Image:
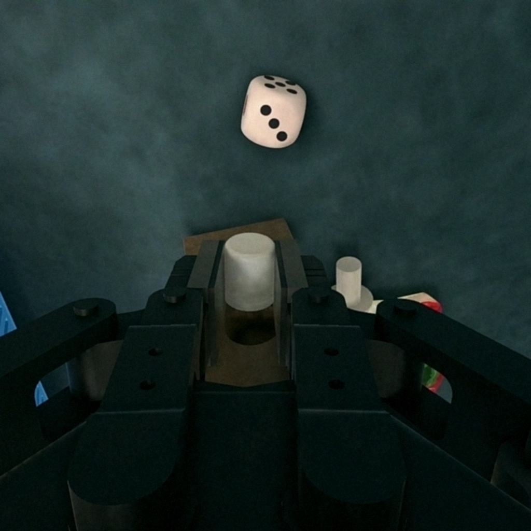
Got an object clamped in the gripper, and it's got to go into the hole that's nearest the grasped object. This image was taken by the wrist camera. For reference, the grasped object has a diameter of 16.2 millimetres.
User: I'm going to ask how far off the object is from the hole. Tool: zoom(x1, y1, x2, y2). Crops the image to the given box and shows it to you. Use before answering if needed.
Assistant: zoom(180, 230, 340, 390)
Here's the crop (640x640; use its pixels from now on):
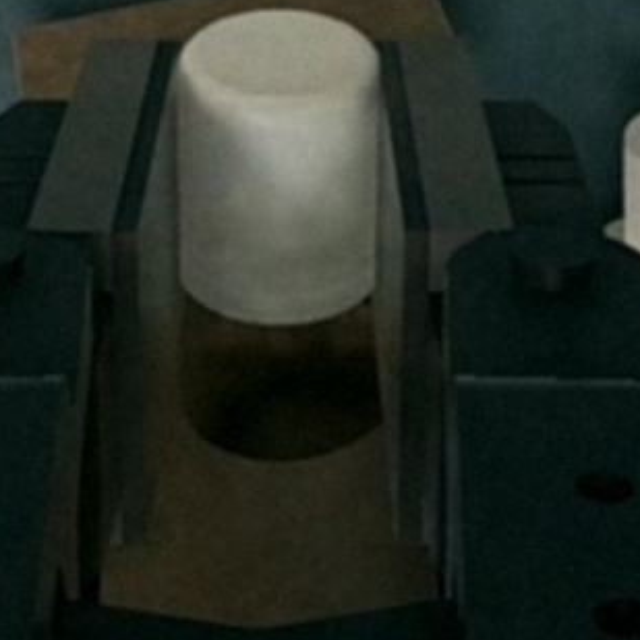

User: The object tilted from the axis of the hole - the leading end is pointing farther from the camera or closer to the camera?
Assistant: closer

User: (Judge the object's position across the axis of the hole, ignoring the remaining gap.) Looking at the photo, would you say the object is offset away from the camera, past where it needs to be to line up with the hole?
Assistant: Yes

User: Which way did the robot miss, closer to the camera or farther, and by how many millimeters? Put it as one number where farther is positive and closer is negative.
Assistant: +7 mm

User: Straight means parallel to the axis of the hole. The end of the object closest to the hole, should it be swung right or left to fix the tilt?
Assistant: It should be swung right.

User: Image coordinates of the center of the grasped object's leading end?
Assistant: (279, 260)

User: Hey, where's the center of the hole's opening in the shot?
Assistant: (291, 372)

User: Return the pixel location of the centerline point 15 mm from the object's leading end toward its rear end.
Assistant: (279, 97)

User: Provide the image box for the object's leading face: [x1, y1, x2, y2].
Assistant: [174, 200, 383, 326]

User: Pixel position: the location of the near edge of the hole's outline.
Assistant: (305, 459)

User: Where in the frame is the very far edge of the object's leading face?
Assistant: (268, 200)

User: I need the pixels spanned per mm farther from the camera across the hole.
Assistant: 9.3

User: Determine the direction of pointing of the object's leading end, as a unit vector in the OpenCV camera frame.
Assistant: [-0.02, 0.83, 0.55]

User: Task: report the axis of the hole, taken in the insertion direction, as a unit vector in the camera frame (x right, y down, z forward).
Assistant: [0.10, 0.77, 0.63]

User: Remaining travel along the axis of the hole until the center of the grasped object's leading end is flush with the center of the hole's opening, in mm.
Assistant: 6 mm

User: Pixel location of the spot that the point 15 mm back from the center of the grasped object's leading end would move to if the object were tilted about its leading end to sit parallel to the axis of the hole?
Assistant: (254, 109)

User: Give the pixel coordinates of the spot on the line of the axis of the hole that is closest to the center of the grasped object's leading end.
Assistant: (282, 319)

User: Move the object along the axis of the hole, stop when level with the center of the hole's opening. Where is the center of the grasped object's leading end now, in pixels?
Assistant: (288, 313)

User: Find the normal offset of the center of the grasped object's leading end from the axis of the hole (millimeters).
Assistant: 7 mm

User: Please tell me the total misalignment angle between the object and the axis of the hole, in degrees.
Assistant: 9°
